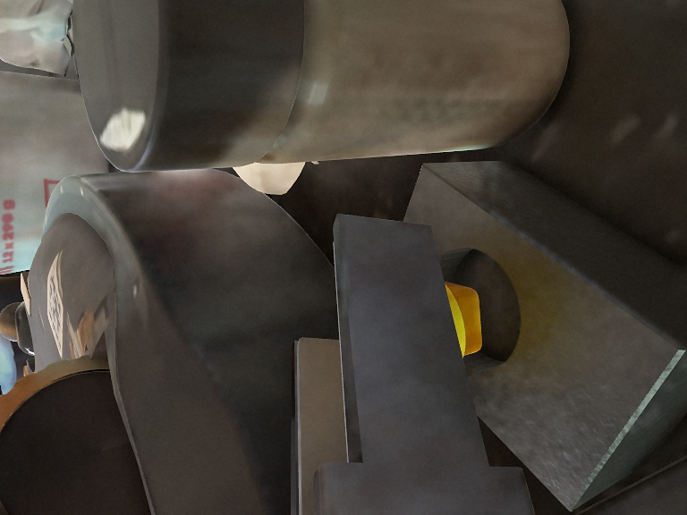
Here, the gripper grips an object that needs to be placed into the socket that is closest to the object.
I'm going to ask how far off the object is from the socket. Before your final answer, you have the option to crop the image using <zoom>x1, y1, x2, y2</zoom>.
<zoom>310, 230, 560, 480</zoom>
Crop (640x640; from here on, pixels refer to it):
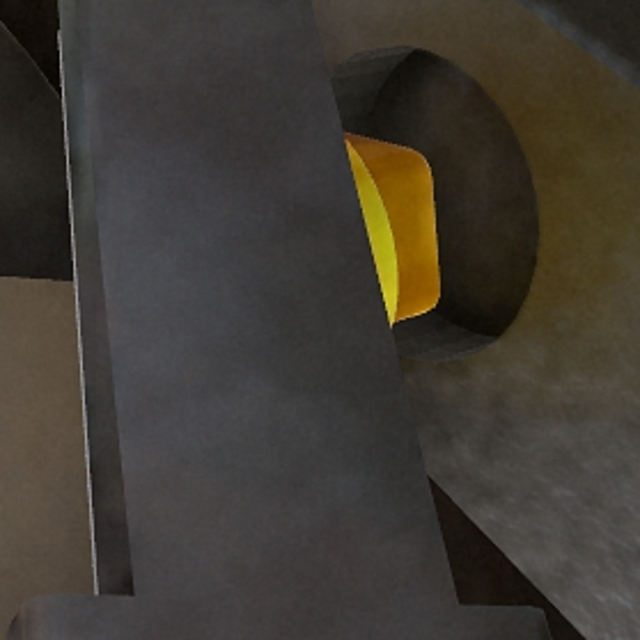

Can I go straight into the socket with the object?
Not yet. Tilt the object's rear end 11 deg toward the camera, pivoting on its leading end. Then guide it straight in.
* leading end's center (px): (385, 217)
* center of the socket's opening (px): (405, 203)
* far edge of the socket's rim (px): (299, 230)
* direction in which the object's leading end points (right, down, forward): [0.88, -0.18, 0.43]
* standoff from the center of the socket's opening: 2 mm
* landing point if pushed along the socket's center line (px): (404, 212)
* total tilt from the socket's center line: 11 deg
